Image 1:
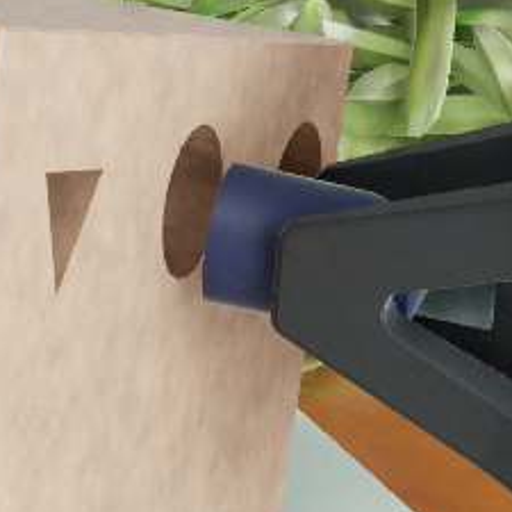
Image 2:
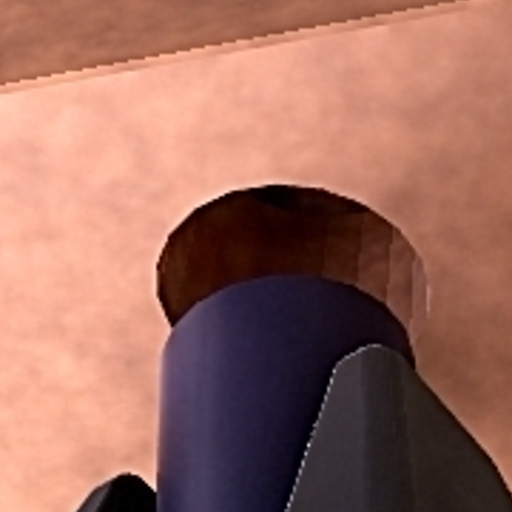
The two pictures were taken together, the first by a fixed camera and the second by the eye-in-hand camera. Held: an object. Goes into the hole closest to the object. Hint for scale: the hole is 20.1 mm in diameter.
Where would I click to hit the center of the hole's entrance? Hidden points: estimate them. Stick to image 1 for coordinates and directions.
x=192, y=201

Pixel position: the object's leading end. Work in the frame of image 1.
x=222, y=231

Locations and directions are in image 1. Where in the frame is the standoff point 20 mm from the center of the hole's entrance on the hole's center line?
x=340, y=229

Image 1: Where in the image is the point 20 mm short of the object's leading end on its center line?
x=374, y=264

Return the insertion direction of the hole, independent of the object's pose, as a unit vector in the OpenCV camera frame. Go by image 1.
[-0.96, -0.18, 0.20]

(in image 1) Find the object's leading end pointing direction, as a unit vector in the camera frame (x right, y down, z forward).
[-0.98, -0.21, 0.06]

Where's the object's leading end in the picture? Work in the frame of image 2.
x=287, y=370

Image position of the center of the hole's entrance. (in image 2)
x=292, y=293

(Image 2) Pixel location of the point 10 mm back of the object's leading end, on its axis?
x=293, y=478

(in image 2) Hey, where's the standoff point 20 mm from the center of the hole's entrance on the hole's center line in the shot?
x=258, y=510

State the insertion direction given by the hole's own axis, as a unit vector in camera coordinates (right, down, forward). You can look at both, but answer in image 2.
[0.09, -0.58, 0.81]

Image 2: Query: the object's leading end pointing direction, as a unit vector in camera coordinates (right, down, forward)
[-0.06, -0.59, 0.81]

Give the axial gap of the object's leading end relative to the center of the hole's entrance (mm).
4.8

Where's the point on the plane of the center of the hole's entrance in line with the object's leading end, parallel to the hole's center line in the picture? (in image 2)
x=293, y=324

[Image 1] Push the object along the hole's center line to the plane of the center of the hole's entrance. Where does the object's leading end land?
x=187, y=225

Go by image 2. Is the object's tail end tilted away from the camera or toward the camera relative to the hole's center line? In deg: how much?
1° toward

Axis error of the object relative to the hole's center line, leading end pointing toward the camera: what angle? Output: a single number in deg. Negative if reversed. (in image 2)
-1

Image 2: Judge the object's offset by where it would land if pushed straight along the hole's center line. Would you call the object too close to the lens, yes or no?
No

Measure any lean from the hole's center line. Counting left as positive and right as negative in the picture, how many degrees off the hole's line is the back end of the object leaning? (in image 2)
-8°

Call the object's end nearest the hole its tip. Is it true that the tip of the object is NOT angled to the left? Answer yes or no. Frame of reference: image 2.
no
